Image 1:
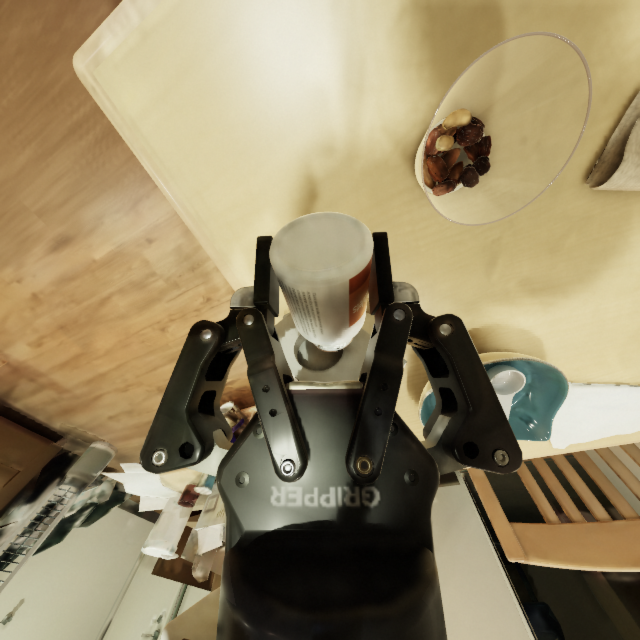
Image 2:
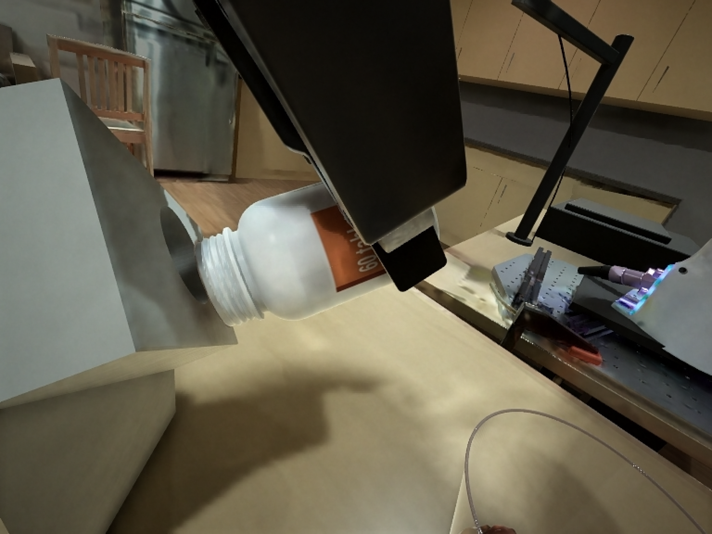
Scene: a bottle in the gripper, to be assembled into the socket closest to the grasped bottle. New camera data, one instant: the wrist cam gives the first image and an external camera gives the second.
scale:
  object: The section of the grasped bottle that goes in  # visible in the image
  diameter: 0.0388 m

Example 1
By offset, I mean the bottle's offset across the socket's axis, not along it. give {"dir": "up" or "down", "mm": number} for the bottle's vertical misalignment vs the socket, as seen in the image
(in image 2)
{"dir": "down", "mm": 14}
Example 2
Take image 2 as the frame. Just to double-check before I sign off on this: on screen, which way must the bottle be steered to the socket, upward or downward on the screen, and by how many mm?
Upward, 14 mm
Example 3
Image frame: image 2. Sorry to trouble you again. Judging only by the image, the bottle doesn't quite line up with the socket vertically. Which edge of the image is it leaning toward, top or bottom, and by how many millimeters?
Bottom, 14 mm
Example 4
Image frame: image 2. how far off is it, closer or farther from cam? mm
closer, 5 mm
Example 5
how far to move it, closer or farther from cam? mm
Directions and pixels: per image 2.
farther, 5 mm
